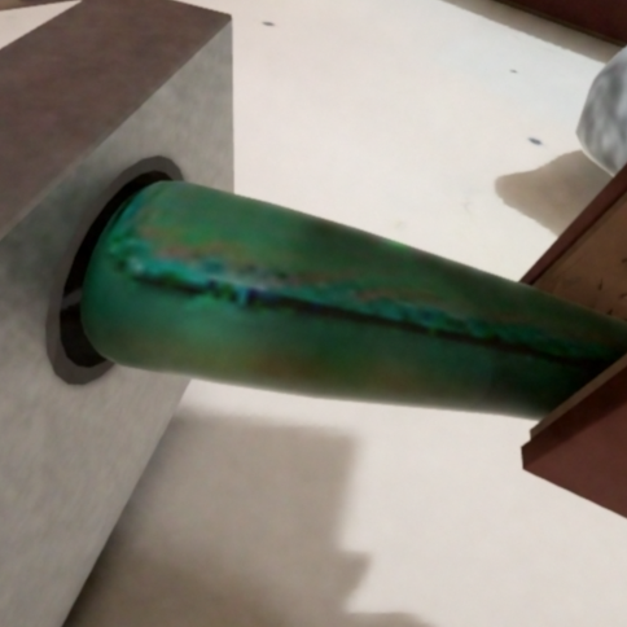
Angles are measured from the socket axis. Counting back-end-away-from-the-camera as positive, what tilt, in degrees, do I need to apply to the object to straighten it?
-2 degrees
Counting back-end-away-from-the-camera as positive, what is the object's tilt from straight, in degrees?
2 degrees
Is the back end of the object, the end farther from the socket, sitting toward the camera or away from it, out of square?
Away from it
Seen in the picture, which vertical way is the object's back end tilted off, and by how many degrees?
Up, 3°
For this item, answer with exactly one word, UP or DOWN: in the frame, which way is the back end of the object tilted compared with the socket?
UP
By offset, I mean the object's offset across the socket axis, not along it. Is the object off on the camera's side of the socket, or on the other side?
the camera's side
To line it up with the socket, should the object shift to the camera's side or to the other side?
the other side
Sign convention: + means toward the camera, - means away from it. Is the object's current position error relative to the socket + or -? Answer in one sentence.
The error is +.
